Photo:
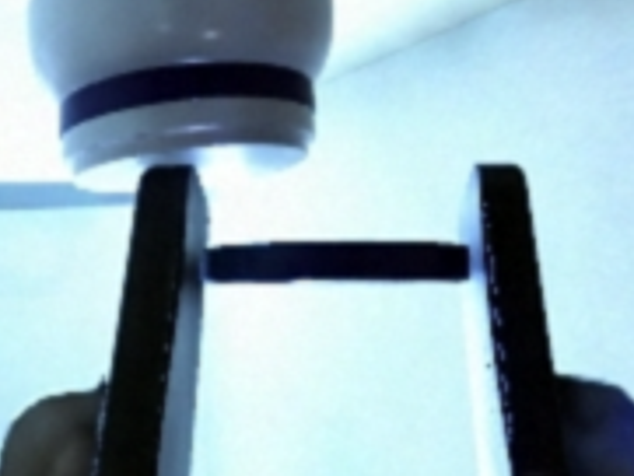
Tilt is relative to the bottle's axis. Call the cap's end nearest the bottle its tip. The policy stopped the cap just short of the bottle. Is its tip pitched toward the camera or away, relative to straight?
Its tip is pitched toward the camera.
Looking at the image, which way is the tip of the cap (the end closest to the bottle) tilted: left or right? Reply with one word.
right
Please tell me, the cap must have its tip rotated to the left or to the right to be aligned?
To the left.
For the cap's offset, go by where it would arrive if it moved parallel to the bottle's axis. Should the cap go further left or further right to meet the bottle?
left
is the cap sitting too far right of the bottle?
yes
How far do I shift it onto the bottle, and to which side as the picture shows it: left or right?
20.3 mm to the left
